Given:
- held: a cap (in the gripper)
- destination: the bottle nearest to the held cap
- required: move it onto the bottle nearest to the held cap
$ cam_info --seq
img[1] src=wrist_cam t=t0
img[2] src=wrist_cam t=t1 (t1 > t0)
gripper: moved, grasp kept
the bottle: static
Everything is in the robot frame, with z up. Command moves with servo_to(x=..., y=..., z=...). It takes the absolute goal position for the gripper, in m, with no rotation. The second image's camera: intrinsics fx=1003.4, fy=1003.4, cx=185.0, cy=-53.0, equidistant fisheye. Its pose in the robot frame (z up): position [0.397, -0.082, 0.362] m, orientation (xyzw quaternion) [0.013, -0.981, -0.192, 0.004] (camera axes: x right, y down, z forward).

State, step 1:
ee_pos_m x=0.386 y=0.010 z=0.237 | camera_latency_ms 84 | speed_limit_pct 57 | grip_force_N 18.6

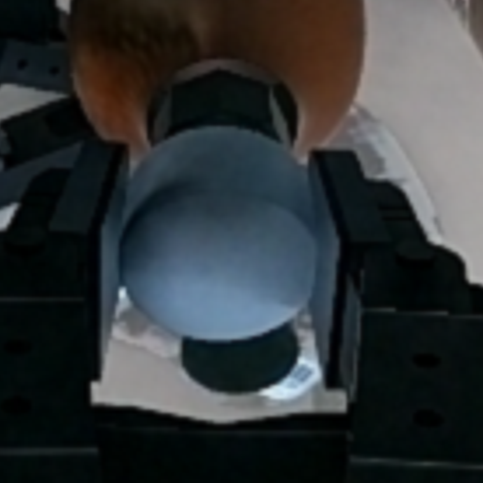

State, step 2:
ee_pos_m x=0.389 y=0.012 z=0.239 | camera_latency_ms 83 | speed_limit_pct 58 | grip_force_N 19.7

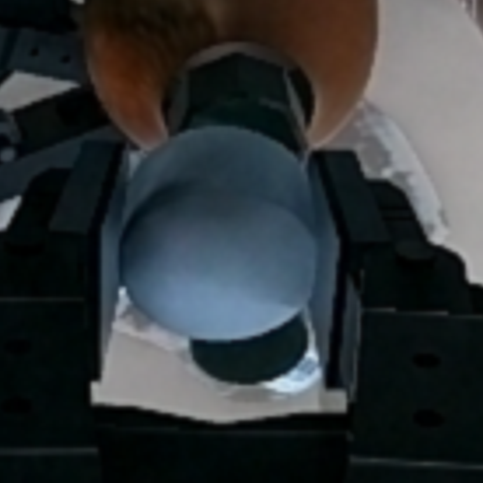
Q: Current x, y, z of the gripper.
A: x=0.389 y=0.012 z=0.239

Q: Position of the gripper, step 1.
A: x=0.386 y=0.010 z=0.237

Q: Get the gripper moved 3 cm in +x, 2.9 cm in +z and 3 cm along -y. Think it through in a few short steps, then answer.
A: Now at x=0.389 y=0.012 z=0.239
Move by x=0.030 y=-0.030 z=0.029
x: 0.389 + 0.030 = 0.419
y: 0.012 - 0.030 = -0.018
z: 0.239 + 0.029 = 0.268
So: servo_to(x=0.419, y=-0.018, z=0.268)
